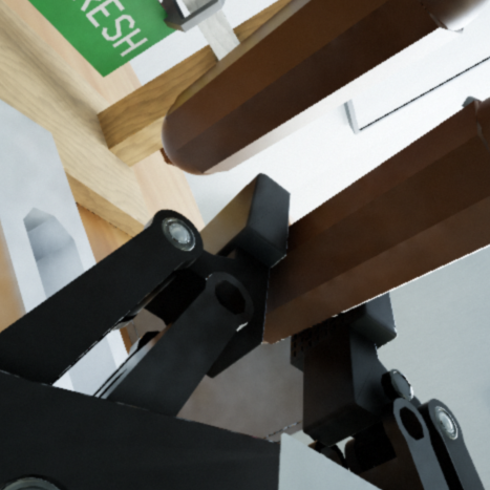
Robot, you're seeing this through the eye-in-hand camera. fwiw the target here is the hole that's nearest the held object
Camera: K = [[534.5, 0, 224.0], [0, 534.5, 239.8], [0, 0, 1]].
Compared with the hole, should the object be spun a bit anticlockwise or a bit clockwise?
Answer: clockwise

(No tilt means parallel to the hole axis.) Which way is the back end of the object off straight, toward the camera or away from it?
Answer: Toward the camera, by 35°.

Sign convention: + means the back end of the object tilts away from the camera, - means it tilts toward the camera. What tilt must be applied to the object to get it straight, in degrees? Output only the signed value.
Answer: +35

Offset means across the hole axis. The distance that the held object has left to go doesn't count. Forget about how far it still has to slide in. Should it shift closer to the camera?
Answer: Yes

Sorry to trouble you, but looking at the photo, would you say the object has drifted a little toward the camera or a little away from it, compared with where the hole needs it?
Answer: away

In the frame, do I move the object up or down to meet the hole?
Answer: down
